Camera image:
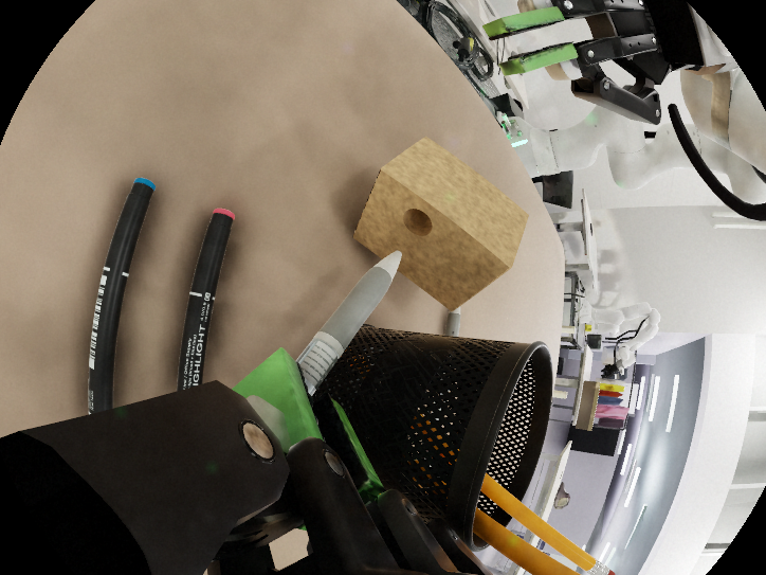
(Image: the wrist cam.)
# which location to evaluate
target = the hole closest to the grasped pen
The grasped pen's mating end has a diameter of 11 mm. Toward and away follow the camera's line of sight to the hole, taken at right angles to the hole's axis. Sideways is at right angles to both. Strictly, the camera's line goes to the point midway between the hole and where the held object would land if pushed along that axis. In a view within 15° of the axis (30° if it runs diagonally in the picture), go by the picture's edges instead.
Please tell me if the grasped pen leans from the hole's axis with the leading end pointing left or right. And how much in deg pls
0°

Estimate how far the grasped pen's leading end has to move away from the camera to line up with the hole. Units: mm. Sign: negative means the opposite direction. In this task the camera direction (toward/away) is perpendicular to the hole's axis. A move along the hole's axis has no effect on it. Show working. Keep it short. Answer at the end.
Leading end at [398, 253], hole at [417, 222]
Gap along the axis ≈ 14.3 mm
Pushed straight in, it lands at [413, 234]
Its miss has a component of 11.8 px away from the camera
Scale that way ≈ 1.57 px/mm
Offset = 11.8 / 1.57 = 7.5 mm
=> -7.5

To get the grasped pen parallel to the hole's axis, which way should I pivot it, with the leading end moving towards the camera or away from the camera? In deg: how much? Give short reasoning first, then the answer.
If it were straight, the grasped pen would be seen about 51° from end-on
It's seen about 46° from end-on
Its back end leans 51 - 46 = 5° towards the camera, so its leading end points away from the camera
=> 5° towards

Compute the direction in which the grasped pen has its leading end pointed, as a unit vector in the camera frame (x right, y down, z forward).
[0.46, -0.67, 0.59]
